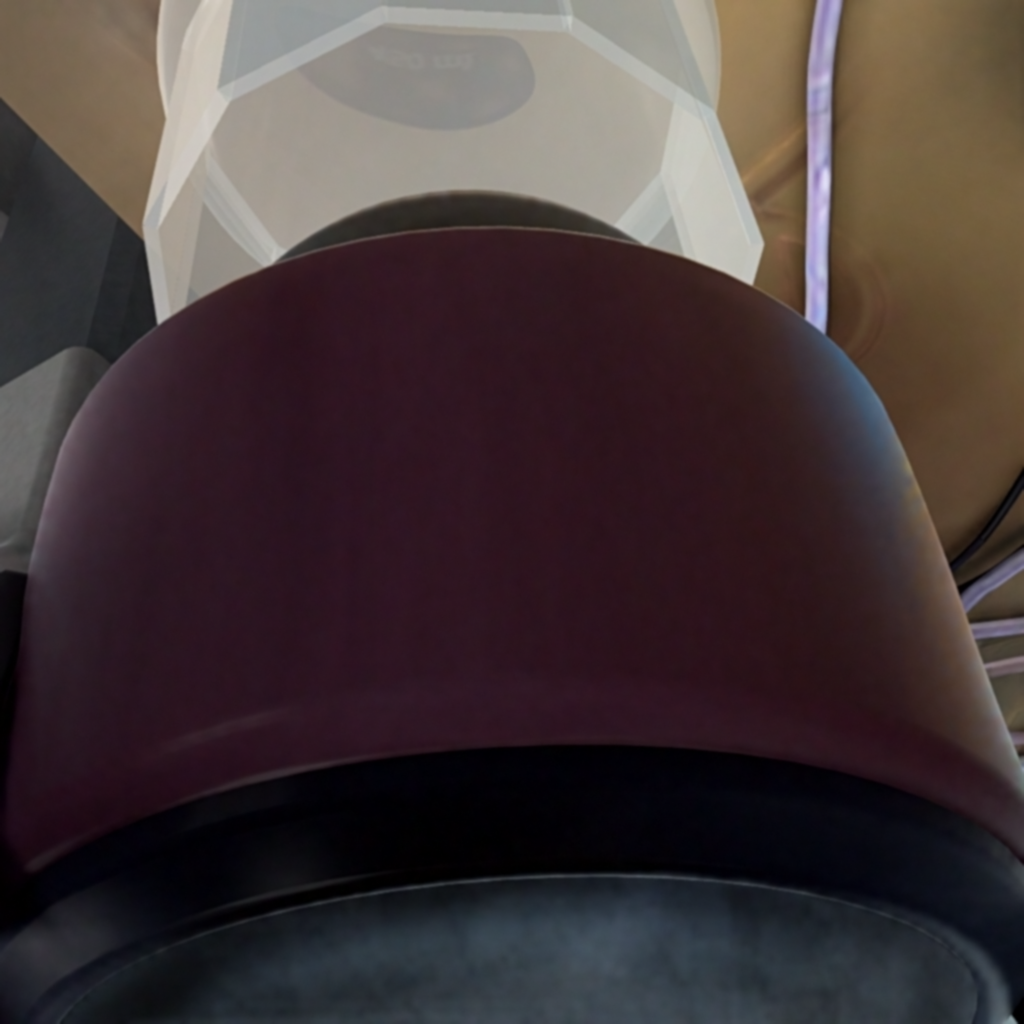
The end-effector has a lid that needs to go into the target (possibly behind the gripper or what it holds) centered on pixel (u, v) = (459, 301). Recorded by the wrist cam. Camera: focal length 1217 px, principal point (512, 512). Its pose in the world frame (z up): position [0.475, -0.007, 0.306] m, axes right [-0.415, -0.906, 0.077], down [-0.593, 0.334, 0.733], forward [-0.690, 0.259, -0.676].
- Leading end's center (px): (469, 383)
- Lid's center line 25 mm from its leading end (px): (482, 581)
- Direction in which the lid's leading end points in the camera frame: [-0.07, -0.74, 0.67]
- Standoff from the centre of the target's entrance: 9.2 mm
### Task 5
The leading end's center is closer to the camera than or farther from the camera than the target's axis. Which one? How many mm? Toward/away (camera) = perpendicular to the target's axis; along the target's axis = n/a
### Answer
3.1 mm farther
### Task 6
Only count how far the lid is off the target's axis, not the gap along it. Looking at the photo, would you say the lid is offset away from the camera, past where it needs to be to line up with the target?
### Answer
Yes
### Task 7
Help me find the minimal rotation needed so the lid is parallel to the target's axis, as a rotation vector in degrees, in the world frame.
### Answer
[1, 0, 0]
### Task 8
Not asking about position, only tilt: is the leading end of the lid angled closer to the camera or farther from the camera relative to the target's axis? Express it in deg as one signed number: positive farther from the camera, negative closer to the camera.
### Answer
0
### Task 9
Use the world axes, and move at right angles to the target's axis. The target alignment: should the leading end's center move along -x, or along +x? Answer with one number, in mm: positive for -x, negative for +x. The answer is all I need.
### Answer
-3.0
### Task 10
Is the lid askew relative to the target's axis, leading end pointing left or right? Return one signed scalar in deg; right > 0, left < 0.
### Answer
1
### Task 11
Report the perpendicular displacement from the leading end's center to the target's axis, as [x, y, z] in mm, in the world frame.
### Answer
[3.0, -0.9, 0.0]
